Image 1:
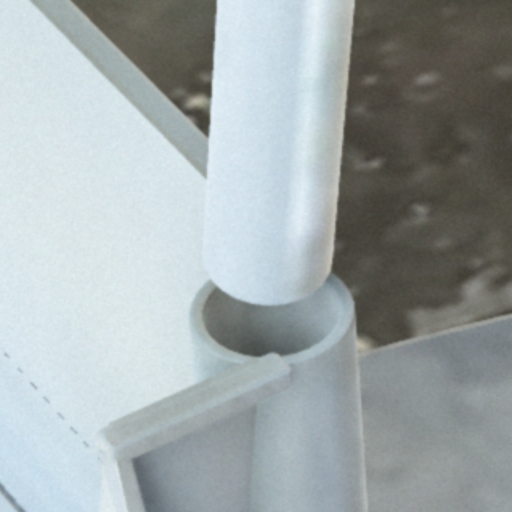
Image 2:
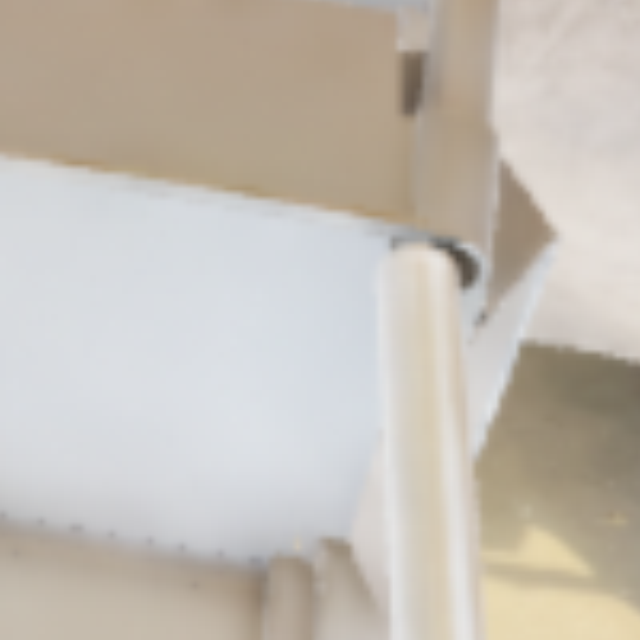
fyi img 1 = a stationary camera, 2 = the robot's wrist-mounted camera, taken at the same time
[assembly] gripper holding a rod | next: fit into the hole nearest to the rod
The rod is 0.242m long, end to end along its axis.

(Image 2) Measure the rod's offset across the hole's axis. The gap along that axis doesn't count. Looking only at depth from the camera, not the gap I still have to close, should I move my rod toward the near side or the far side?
Toward the far side.

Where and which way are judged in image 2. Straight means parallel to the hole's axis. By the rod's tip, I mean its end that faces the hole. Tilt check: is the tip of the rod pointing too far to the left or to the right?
left

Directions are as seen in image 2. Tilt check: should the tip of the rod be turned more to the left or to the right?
right

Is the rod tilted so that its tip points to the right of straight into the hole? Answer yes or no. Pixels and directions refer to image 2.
no

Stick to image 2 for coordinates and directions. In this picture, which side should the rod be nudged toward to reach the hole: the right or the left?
It should be nudged toward the right.

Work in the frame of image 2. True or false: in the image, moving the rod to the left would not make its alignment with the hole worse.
False
